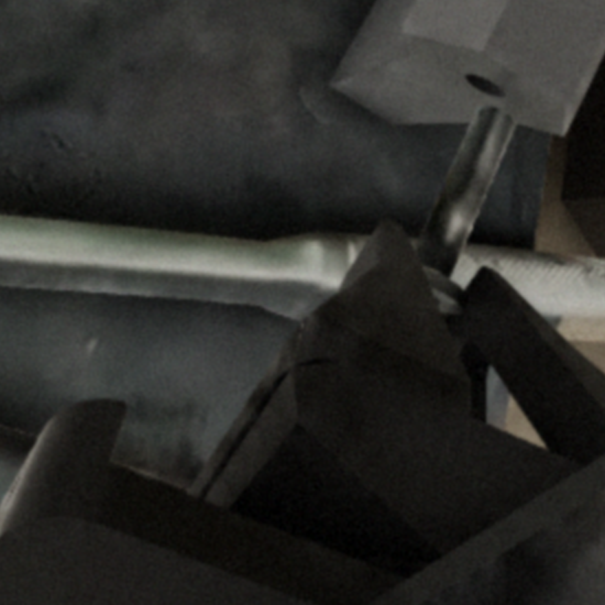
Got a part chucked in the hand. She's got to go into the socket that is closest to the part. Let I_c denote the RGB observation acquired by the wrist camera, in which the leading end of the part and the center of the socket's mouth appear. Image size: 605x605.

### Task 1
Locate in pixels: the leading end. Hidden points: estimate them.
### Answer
(497, 114)

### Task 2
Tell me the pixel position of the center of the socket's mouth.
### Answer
(485, 86)

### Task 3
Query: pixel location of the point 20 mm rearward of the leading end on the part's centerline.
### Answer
(456, 209)

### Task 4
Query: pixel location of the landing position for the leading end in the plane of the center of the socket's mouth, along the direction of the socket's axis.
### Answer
(507, 96)

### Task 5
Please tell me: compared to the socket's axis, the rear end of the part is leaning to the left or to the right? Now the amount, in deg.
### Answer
Right, 3 degrees

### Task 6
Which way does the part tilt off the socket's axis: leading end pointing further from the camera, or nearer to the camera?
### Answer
Further

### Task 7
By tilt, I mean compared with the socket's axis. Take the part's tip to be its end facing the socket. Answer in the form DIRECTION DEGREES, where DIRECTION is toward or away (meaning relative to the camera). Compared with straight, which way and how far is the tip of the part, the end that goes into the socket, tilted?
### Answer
away 7
